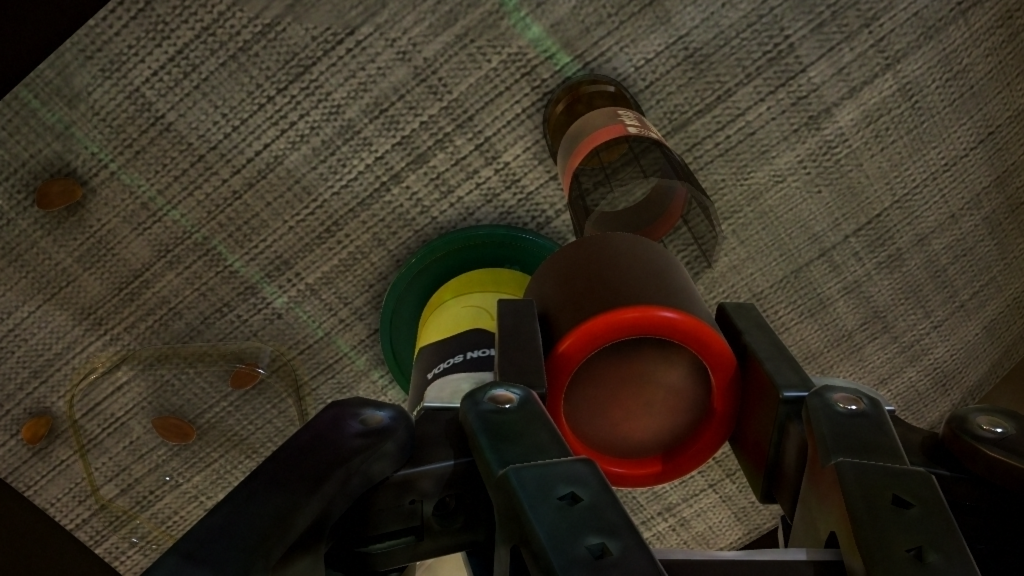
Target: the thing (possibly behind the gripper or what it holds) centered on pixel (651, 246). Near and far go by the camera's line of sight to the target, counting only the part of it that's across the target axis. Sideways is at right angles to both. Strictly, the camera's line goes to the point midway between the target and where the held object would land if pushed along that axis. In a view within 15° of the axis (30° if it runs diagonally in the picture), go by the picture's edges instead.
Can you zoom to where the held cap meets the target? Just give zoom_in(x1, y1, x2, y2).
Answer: zoom_in(430, 80, 870, 520)
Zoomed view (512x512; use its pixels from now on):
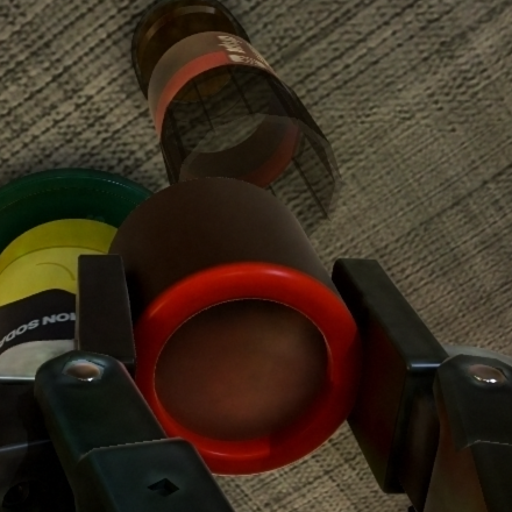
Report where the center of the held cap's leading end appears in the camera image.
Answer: (207, 273)
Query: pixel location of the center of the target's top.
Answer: (257, 193)
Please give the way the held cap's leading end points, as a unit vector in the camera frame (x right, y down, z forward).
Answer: [-0.02, -0.42, 0.91]
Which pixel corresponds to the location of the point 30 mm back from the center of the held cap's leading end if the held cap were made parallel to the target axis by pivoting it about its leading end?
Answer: (231, 361)
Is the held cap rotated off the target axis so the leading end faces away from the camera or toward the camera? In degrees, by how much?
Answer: Away, 1 degree
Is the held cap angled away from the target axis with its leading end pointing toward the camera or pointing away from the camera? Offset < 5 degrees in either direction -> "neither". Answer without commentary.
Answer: neither
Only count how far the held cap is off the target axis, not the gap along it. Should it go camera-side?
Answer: Yes.
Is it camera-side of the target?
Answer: No.
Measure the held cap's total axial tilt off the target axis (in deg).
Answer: 1 degree
